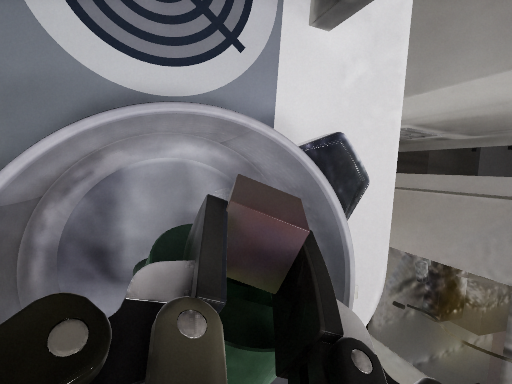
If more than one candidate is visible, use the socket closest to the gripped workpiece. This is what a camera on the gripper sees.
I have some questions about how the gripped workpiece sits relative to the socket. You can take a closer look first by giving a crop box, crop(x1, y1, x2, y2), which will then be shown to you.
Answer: crop(140, 160, 320, 340)
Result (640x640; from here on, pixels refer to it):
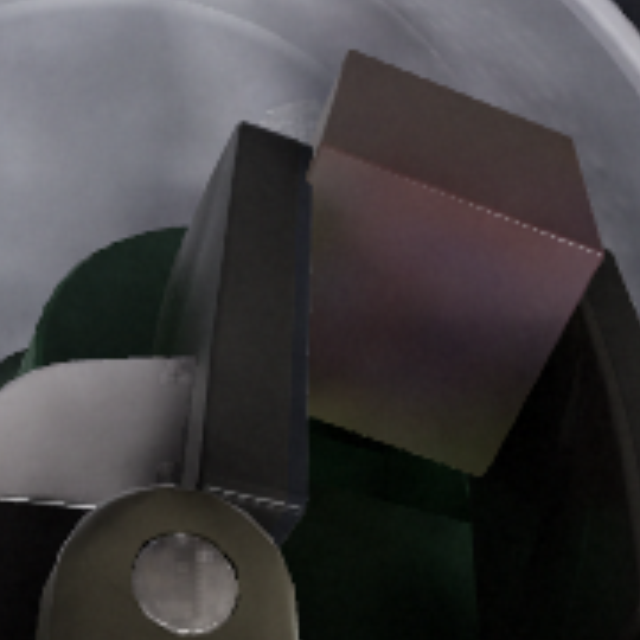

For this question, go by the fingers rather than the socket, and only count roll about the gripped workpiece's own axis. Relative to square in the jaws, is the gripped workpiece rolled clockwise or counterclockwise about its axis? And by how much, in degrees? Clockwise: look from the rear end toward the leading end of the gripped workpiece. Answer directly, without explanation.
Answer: clockwise, 10°

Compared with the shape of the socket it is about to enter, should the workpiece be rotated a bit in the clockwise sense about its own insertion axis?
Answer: No

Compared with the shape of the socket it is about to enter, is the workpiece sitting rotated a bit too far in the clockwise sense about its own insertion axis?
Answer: Yes

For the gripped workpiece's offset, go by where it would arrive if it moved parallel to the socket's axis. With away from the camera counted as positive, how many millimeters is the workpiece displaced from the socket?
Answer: -2 mm

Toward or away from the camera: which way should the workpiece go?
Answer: Away from the camera

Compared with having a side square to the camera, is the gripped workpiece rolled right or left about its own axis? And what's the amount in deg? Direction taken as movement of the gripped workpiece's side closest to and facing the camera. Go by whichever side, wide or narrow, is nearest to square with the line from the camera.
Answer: right, 10°

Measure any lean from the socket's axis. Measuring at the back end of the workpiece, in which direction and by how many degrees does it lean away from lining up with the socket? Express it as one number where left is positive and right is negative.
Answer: +3°

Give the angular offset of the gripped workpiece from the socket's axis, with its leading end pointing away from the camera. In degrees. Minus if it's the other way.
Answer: +1

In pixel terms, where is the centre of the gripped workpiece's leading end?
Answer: x=364, y=353

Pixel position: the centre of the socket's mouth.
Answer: x=343, y=401

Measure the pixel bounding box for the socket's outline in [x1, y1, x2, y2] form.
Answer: [222, 295, 474, 524]

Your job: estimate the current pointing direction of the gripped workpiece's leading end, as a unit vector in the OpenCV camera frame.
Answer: [-0.38, 0.86, 0.34]

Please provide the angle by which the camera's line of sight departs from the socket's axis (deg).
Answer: 56°

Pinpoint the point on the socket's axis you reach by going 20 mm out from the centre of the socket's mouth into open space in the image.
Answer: x=426, y=247

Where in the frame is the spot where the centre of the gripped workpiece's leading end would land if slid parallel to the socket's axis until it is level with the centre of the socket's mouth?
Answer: x=333, y=411
